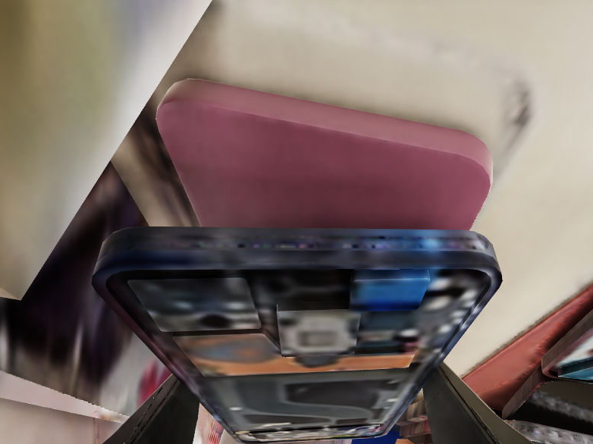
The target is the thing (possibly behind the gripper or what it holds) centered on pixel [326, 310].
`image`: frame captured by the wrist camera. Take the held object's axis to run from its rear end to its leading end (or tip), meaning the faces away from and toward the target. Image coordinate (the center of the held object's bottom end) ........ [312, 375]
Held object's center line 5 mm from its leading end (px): [312, 389]
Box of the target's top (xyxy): [161, 102, 482, 380]
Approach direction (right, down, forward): [0.16, -0.87, 0.47]
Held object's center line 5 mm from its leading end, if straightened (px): [309, 389]
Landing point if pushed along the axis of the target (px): [326, 315]
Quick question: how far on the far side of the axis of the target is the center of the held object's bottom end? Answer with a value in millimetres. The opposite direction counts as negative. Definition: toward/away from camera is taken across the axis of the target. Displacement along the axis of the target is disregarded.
5
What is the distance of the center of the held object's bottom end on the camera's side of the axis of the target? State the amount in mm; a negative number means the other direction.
-5
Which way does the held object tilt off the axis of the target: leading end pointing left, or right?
Left
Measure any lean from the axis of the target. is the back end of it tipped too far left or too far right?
right
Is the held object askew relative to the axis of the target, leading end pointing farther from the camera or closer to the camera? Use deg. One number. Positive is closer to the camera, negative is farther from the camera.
-4.6
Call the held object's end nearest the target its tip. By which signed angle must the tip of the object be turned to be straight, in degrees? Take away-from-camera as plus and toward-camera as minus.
-4.6°
